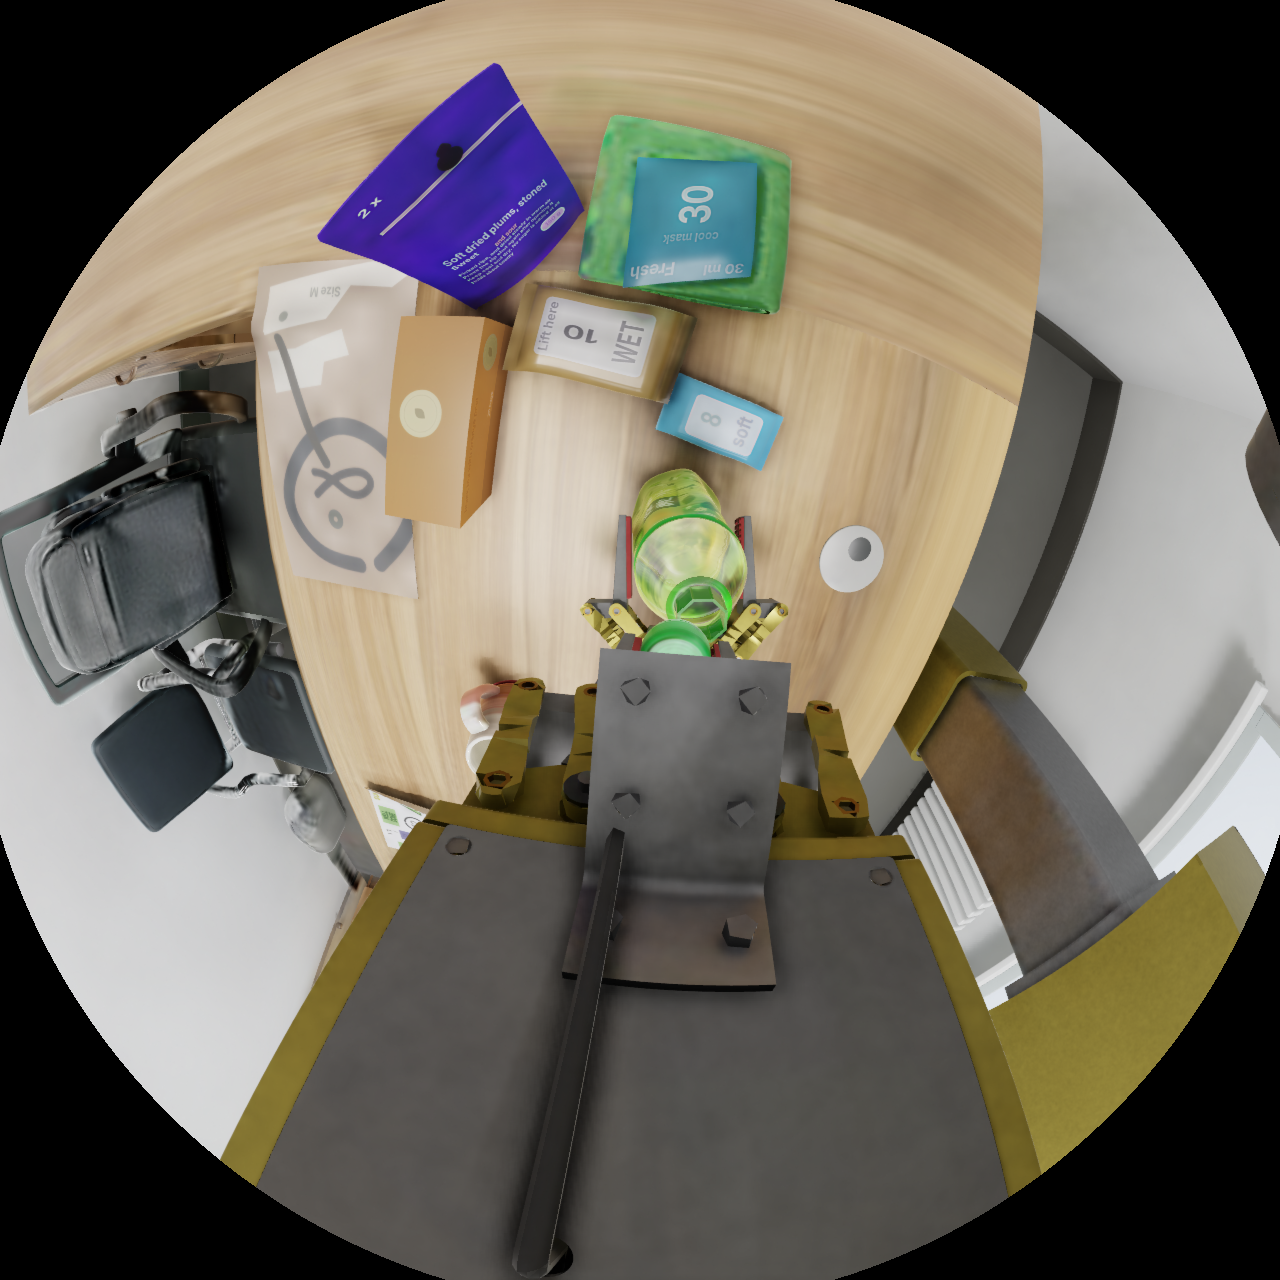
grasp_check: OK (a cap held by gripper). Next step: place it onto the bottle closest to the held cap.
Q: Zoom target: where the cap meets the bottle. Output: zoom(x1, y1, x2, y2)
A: zoom(580, 540, 770, 730)
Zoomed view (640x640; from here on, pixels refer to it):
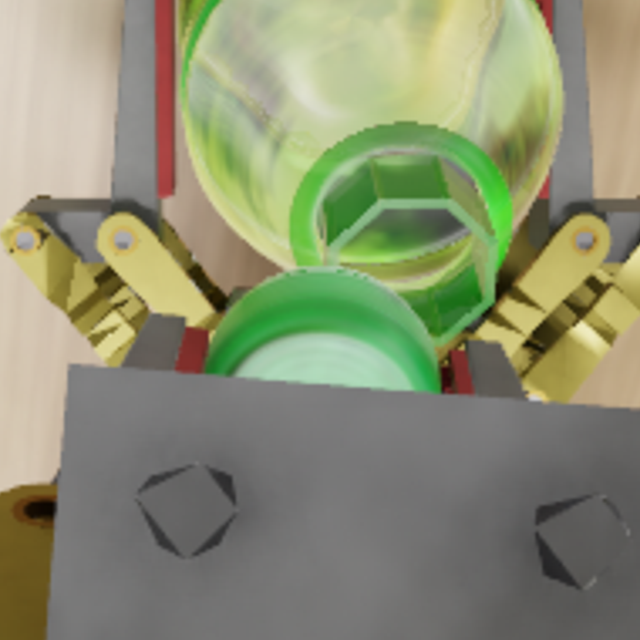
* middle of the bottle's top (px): (412, 274)
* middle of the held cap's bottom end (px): (322, 367)
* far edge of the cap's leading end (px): (338, 462)
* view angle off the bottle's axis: 30.1 degrees
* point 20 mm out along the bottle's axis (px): (430, 354)
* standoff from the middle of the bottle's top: 13.0 mm
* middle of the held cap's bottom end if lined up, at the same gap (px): (423, 324)
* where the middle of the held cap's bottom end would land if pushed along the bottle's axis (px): (316, 315)

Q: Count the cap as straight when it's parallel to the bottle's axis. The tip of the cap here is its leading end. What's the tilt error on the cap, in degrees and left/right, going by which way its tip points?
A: 2.9° right

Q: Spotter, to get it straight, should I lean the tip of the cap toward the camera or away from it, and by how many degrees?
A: Toward the camera, 9.7°

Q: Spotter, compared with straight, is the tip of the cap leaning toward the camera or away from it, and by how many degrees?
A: Away from the camera, 9.7°

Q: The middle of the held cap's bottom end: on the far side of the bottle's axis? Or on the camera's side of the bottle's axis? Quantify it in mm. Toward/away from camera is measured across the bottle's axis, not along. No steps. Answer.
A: far side, 3.8 mm

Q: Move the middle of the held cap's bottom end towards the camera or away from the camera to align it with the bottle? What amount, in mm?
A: towards, 3.8 mm
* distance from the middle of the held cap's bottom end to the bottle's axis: 14.3 mm
